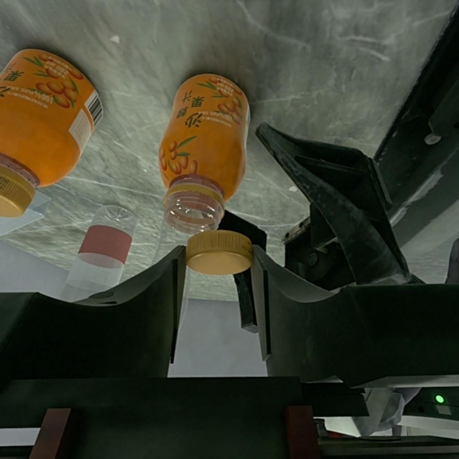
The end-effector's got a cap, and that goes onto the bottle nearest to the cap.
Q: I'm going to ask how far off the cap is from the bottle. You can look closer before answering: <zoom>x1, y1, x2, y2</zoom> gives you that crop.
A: <zoom>140, 120, 350, 330</zoom>
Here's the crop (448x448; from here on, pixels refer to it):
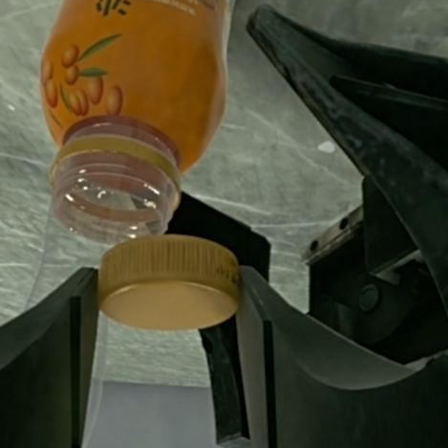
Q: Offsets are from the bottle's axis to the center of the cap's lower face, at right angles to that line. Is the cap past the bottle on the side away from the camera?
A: Yes
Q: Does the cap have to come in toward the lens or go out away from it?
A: in
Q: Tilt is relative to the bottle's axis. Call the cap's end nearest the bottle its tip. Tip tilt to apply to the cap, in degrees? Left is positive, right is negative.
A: -5°
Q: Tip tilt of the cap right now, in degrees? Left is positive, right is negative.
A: +5°
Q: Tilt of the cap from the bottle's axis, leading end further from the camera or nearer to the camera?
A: Further
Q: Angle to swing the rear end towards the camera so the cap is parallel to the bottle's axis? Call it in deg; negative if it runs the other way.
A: -2
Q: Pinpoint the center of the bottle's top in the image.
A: (109, 219)
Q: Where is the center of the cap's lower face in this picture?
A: (169, 268)
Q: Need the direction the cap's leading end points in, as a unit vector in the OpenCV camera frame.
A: [-0.01, -0.87, 0.49]
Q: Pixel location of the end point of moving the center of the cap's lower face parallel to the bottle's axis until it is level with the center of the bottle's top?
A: (173, 231)
